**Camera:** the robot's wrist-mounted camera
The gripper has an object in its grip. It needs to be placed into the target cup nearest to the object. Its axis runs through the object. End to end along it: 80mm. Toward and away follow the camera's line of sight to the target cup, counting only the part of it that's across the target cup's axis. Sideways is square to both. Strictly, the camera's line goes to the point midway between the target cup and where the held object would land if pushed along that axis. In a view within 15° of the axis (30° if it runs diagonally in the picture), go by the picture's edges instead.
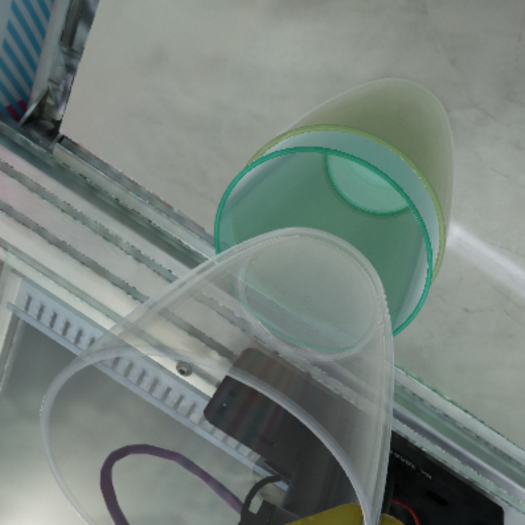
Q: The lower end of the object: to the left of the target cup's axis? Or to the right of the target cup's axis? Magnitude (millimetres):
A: 4.1 mm right

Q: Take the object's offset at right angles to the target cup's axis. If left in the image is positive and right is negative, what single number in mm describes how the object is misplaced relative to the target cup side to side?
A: -4.1 mm

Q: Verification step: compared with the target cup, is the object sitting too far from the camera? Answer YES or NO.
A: NO

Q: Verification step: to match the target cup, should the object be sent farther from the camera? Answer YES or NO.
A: YES

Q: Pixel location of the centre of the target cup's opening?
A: (317, 258)

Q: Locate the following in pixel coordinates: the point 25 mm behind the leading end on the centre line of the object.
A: (282, 344)

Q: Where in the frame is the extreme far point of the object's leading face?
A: (278, 347)

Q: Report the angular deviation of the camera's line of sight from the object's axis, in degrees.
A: 36

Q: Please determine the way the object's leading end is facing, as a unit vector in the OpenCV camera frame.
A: [0.32, -0.53, 0.78]

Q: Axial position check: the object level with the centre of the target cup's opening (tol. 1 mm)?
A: No

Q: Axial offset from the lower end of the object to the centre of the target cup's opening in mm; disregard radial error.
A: 27.0 mm

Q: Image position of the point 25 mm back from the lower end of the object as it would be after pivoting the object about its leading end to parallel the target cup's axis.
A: (282, 343)

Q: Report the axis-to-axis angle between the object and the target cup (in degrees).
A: 1

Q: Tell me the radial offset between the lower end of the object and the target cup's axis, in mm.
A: 5.6
